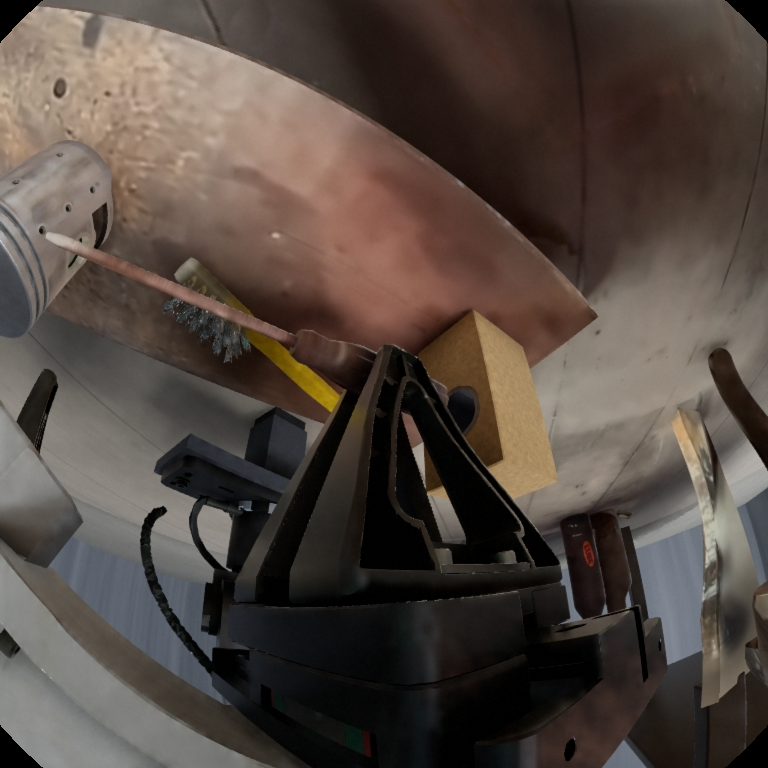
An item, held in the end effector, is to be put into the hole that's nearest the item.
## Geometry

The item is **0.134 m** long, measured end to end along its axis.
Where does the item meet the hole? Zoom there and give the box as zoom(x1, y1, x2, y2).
zoom(270, 270, 520, 520)
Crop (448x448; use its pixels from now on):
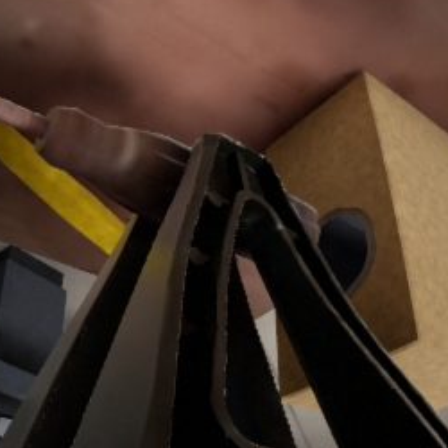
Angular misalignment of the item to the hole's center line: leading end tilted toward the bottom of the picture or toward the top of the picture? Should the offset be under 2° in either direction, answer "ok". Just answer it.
ok
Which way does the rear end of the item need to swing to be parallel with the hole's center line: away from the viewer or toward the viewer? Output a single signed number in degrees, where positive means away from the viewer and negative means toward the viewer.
1
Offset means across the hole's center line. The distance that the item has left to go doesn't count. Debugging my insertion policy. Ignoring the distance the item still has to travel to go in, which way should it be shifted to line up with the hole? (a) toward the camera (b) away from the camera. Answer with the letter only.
b
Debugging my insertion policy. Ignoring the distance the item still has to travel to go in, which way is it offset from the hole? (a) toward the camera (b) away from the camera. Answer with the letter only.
a
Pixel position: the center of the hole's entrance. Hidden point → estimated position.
[333, 258]
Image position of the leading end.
[301, 241]
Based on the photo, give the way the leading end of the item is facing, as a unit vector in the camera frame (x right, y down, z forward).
[0.80, 0.34, 0.50]
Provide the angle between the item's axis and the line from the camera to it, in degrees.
51
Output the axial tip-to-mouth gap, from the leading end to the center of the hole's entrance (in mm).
14.8
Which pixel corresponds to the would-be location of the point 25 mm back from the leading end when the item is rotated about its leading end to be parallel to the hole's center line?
[199, 192]
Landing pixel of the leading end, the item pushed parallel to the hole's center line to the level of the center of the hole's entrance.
[351, 264]
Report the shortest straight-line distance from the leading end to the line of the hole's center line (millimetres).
6.3
